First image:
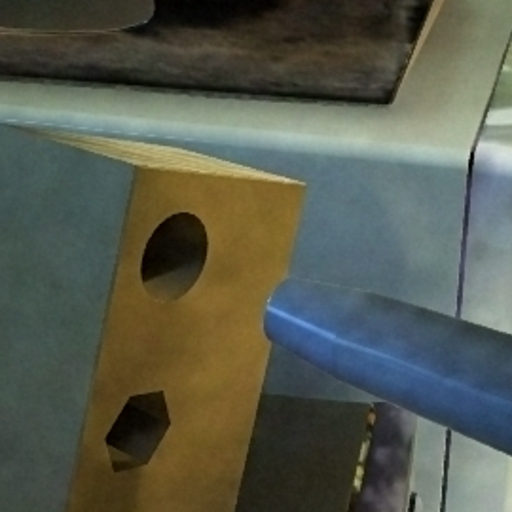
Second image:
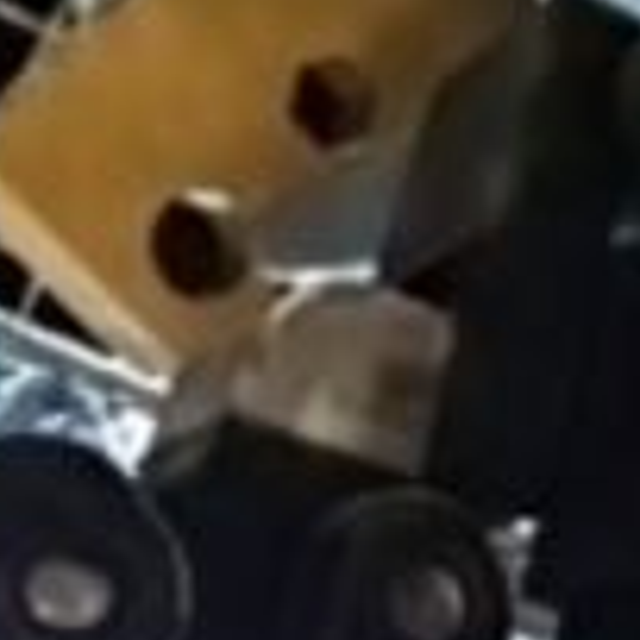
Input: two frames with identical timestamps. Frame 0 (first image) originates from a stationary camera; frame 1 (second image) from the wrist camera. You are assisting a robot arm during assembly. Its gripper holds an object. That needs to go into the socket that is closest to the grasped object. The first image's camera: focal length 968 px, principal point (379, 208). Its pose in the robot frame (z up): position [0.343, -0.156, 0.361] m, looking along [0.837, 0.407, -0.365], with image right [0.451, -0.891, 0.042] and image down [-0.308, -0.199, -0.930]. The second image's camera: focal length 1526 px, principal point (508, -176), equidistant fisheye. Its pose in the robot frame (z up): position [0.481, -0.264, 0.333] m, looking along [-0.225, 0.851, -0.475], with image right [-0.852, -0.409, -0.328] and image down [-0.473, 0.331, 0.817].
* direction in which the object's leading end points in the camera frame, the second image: [-0.48, 0.33, 0.81]
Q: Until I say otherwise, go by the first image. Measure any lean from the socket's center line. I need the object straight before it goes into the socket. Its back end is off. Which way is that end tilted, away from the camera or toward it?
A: Away from the camera.
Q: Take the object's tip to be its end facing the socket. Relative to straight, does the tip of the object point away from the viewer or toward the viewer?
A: toward
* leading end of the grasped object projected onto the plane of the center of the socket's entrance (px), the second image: (217, 246)
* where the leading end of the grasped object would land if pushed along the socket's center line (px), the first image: (166, 266)
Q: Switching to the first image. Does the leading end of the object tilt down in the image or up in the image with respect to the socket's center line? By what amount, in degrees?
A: 0°
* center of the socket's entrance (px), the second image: (202, 245)
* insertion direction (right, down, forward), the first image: [-0.83, -0.23, 0.50]
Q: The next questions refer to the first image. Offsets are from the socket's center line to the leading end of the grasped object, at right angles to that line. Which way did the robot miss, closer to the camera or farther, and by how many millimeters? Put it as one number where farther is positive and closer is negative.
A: -1.1 mm
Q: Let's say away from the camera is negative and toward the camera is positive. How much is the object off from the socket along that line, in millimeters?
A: +1.1 mm
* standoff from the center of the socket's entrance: 21.7 mm
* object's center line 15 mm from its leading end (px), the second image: (329, 228)
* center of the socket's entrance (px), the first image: (175, 257)
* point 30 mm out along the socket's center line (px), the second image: (291, 238)
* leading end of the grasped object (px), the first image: (282, 309)
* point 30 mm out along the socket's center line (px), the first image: (340, 316)
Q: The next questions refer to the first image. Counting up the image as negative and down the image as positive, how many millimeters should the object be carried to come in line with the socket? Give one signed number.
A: -1.7 mm
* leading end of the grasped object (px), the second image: (280, 241)
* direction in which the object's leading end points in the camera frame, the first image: [-0.86, -0.26, 0.45]
